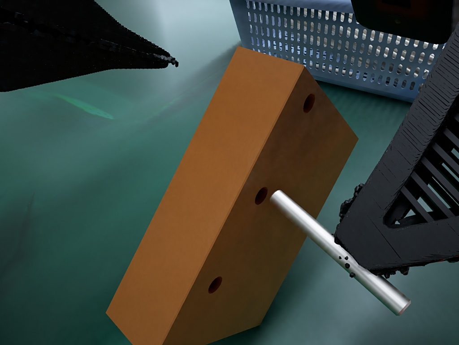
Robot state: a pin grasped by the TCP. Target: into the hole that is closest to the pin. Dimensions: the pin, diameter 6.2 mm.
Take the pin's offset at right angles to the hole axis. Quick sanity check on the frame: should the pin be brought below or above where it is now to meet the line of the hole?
Below

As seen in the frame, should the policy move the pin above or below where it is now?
Below

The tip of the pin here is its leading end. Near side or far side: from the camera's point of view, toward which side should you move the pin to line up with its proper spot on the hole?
Far side

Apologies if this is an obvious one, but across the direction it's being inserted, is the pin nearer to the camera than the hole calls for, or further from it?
nearer

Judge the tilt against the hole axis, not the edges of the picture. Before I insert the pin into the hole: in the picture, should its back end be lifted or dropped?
Lifted

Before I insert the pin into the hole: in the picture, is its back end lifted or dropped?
Dropped

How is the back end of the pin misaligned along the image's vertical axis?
Tilted down
